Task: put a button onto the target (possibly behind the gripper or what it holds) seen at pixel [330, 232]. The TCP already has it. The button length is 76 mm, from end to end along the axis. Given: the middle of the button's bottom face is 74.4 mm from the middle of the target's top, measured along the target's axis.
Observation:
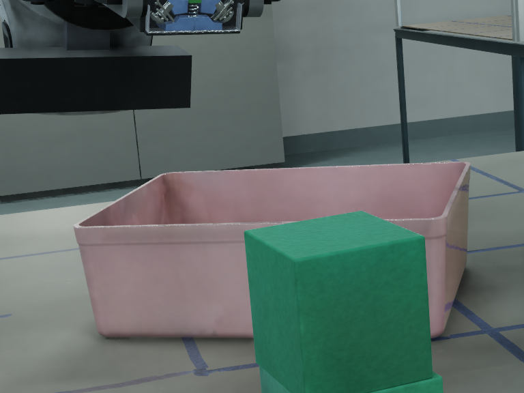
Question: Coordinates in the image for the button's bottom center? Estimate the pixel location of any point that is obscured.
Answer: (183, 25)
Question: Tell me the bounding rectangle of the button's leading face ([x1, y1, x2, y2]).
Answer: [123, 14, 245, 36]
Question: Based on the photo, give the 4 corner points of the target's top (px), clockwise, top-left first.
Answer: (242, 230), (362, 209), (426, 235), (293, 259)
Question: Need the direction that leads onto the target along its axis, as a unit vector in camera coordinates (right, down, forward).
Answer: [0.09, 0.98, 0.20]
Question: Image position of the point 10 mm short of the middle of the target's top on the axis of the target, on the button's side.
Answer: (328, 204)
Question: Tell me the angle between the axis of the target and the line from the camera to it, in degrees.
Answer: 76.3
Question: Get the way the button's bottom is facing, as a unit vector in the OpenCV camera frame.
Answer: [-0.06, 0.92, 0.38]
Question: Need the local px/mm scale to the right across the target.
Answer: 2.9
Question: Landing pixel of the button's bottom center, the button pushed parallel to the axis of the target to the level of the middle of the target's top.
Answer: (204, 239)
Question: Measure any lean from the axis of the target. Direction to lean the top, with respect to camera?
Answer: Away from the camera.
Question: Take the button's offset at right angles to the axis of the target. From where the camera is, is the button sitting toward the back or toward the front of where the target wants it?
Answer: back
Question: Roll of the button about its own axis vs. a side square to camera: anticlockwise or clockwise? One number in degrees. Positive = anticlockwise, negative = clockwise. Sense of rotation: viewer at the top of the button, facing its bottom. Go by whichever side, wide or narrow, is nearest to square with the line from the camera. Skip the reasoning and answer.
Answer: 16.6
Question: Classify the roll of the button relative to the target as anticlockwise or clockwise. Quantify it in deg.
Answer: 0.9° clockwise
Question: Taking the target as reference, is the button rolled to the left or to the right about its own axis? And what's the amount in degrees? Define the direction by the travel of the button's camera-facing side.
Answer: 0.9° left
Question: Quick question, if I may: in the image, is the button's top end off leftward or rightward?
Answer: It is off 8.4° rightward.
